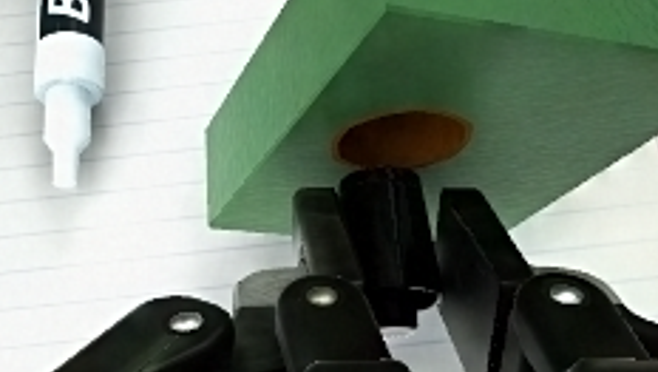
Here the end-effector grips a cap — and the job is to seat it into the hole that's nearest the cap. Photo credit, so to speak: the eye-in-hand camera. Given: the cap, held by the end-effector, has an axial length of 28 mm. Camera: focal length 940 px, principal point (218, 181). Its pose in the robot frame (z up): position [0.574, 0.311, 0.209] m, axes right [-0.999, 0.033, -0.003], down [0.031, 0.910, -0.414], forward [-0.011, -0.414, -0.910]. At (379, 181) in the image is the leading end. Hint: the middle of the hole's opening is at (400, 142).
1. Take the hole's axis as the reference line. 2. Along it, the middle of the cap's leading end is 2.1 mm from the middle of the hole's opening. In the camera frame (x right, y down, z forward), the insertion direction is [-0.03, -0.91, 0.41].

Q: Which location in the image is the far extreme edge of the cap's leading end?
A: (381, 196)
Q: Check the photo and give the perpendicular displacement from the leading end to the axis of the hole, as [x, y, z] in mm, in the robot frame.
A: [-2.1, 0.0, 11.7]
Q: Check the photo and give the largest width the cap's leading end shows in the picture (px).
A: 83 px
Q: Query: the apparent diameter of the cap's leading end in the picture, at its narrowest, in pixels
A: 32 px
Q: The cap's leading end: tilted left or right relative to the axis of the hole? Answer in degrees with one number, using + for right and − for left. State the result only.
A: 1
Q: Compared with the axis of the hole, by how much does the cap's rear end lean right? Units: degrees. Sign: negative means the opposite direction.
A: -1
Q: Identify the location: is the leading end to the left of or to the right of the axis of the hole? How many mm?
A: left, 5 mm
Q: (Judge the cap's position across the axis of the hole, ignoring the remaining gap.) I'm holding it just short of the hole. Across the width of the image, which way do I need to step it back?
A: To the right.
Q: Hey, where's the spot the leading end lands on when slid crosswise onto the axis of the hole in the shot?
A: (402, 153)
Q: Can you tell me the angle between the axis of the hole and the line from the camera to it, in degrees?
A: 64°
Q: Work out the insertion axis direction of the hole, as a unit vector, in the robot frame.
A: [0.00, -1.00, 0.00]
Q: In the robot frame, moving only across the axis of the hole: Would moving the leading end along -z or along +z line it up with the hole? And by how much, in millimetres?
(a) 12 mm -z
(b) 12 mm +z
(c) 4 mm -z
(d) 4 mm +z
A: b
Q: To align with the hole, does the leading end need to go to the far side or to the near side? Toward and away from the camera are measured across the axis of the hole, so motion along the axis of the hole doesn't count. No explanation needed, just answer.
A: near side
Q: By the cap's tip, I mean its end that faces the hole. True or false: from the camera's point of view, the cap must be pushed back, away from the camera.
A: False
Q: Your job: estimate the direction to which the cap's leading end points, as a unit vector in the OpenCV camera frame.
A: [-0.01, -0.92, 0.40]
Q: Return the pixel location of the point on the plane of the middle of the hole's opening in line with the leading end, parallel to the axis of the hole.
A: (378, 171)
